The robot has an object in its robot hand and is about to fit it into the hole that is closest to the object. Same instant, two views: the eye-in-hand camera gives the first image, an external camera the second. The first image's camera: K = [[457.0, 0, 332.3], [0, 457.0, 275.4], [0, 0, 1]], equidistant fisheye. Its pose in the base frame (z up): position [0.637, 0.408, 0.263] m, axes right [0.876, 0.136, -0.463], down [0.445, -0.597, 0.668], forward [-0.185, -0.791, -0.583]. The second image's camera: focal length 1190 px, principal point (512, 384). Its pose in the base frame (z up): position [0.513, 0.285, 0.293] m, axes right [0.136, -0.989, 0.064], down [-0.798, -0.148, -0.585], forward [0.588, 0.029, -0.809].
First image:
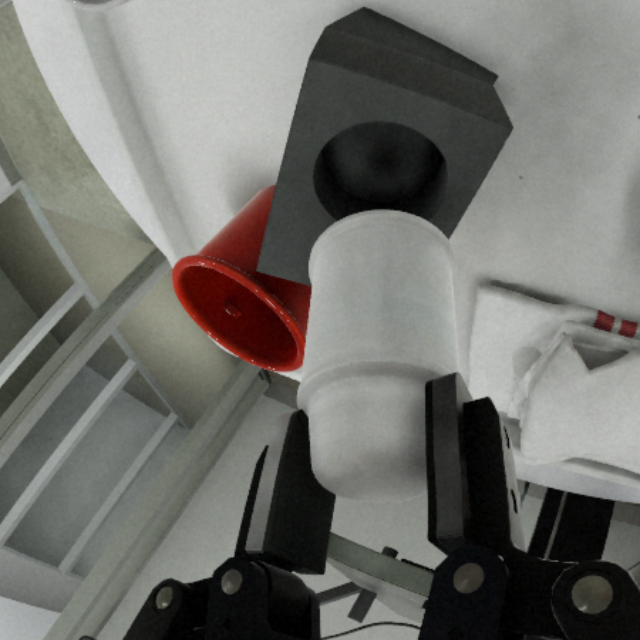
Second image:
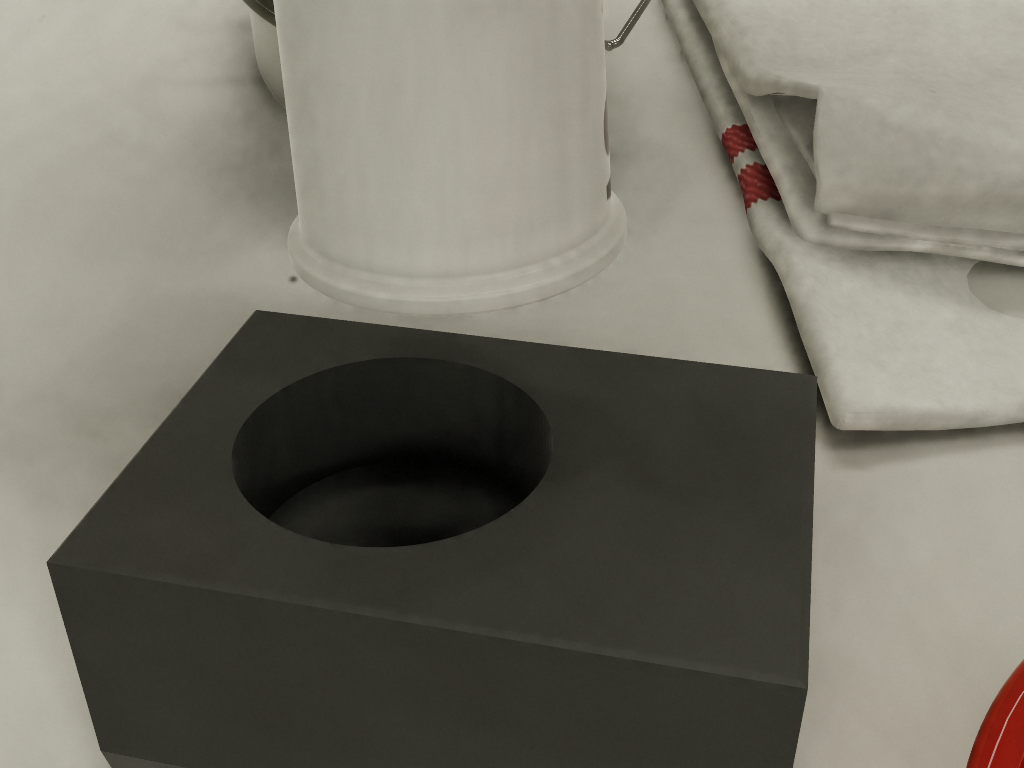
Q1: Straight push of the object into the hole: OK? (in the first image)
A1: Not yet. Swing the object's back end 3° further from the camera, pivoting on its leading end. Shift the object 2.2 mm to the left and 10.7 mm nearer to the camera. Then guide it straight in.
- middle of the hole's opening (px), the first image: (380, 182)
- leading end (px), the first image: (382, 269)
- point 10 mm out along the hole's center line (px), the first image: (379, 199)
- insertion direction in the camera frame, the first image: [0.11, -0.71, 0.69]
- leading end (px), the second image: (458, 237)
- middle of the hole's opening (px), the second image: (393, 441)
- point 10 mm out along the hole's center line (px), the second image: (389, 385)
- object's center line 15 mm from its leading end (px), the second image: (449, 132)
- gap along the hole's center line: 32.2 mm
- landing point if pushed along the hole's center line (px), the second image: (464, 429)
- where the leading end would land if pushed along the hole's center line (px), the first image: (385, 207)

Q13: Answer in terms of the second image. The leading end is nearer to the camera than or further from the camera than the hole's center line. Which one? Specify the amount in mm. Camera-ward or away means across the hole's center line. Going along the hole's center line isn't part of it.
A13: further, 2.1 mm

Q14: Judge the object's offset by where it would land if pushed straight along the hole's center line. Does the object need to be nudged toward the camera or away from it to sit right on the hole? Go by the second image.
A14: Toward it
